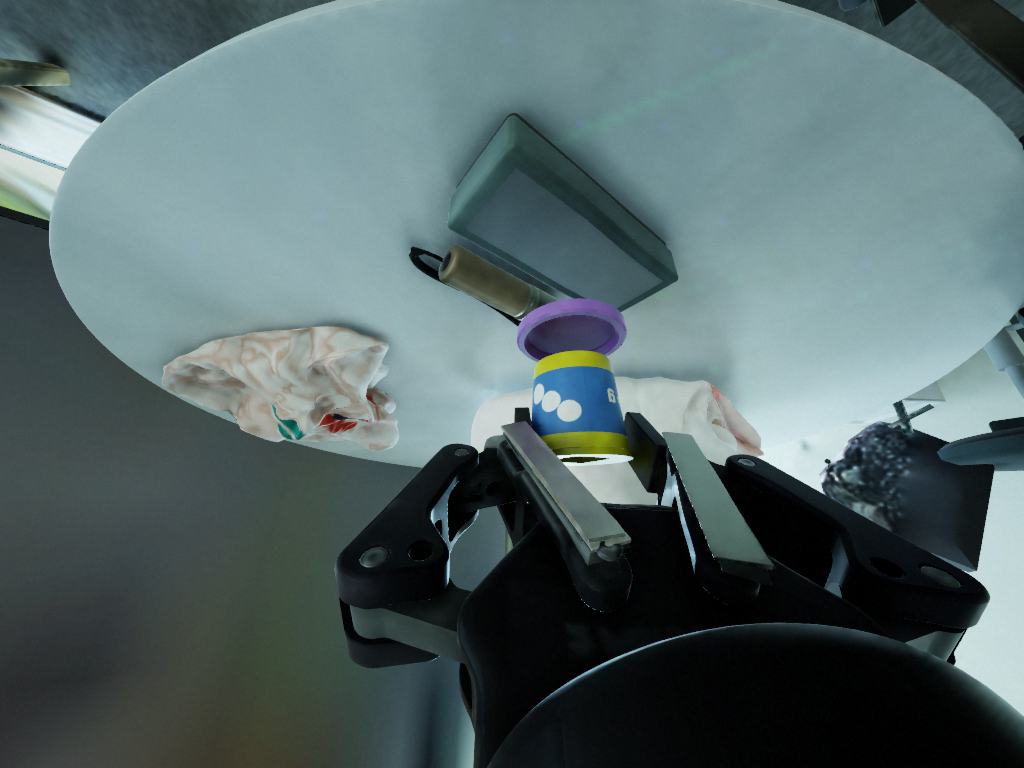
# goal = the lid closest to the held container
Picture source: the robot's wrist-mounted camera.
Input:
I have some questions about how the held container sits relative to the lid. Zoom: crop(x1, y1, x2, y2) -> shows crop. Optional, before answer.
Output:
crop(430, 290, 660, 520)
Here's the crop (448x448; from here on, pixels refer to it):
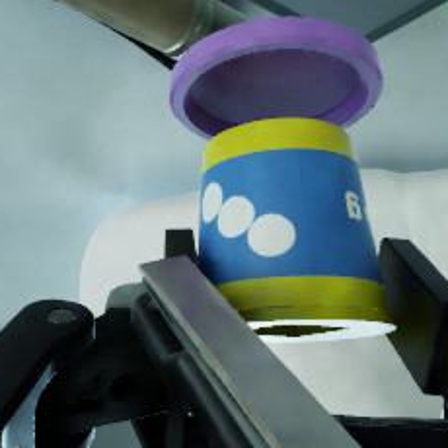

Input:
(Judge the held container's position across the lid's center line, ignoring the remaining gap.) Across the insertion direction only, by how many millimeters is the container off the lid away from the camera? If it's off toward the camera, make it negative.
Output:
+13 mm

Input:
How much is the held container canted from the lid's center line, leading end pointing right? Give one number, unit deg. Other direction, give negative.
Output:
-0.7

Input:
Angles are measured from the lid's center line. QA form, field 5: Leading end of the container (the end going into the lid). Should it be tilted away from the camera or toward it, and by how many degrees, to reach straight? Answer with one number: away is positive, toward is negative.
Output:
5.2°

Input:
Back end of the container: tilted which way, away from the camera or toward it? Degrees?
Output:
Away from the camera, 5.2°
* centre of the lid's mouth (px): (273, 102)
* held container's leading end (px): (276, 147)
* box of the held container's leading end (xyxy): [203, 116, 352, 172]
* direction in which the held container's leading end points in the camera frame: [-0.01, -0.94, 0.33]
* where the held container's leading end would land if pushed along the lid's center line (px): (274, 126)
